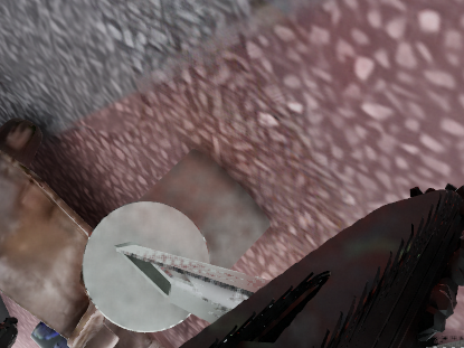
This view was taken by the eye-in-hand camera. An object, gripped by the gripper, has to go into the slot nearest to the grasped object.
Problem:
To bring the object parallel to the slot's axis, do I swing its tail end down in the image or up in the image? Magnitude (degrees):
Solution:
4° up
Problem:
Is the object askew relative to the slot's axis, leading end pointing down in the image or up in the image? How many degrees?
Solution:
4° up
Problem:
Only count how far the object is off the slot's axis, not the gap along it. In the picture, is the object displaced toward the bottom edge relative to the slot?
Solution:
Yes
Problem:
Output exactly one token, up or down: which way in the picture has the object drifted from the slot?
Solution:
down
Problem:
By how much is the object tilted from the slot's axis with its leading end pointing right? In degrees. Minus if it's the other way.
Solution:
-13
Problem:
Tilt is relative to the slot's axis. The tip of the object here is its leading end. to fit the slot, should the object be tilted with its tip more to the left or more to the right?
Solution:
right
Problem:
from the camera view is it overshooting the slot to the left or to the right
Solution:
to the right
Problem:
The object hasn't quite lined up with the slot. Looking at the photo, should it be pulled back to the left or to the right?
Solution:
It should be pulled back to the left.
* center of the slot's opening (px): (146, 265)
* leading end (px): (149, 269)
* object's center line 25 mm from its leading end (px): (167, 276)
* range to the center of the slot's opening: 28.4 cm
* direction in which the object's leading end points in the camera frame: [-0.17, 0.14, 0.97]
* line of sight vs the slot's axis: 3°
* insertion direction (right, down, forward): [0.06, 0.22, 0.97]
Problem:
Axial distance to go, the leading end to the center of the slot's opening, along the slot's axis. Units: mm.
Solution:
Can't tell exactly when looking along the axis: probably 14 to 43 mm. A look from the side would settle it.
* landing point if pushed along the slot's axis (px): (153, 270)
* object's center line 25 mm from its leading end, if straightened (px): (144, 268)
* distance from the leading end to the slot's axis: 2.7 mm
